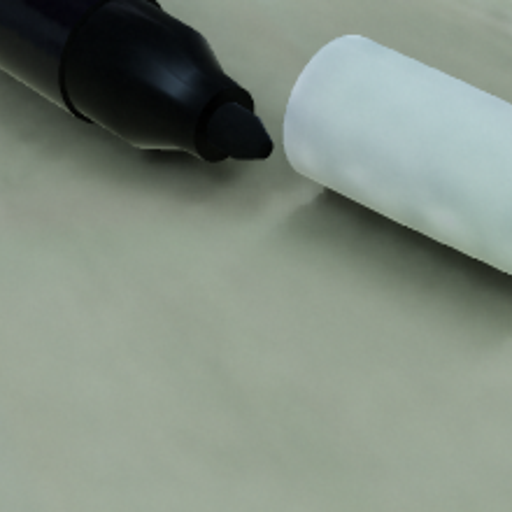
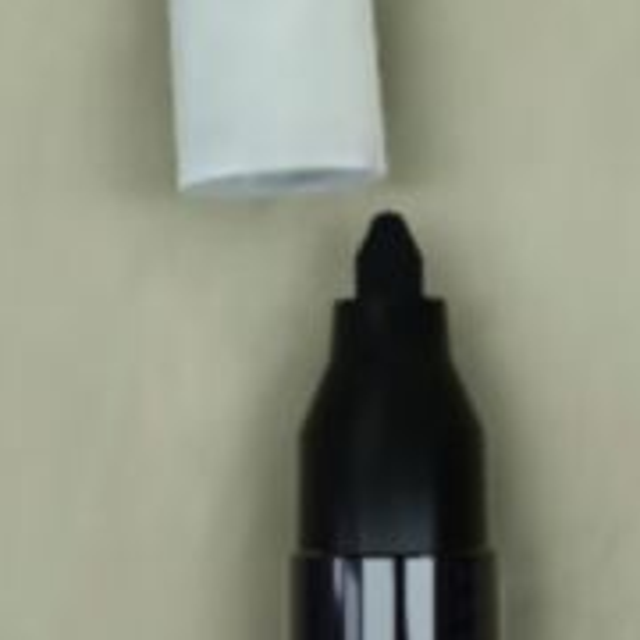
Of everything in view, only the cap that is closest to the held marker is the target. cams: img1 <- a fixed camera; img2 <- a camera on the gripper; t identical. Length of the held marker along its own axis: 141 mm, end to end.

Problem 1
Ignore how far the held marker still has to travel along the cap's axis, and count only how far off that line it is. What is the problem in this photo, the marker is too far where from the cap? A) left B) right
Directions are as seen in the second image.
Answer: B
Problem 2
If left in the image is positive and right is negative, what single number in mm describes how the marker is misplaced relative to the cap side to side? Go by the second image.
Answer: -7 mm
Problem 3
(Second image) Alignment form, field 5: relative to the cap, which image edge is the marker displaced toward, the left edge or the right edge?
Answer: Right edge
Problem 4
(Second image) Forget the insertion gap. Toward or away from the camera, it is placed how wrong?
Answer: Too far away from the camera
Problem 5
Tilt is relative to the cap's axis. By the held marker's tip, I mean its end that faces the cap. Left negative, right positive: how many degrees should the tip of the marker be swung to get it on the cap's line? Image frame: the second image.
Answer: -4°
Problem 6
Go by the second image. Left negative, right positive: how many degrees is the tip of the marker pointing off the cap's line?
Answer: 4°
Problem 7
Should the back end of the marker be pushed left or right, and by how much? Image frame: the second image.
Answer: Right, 4°
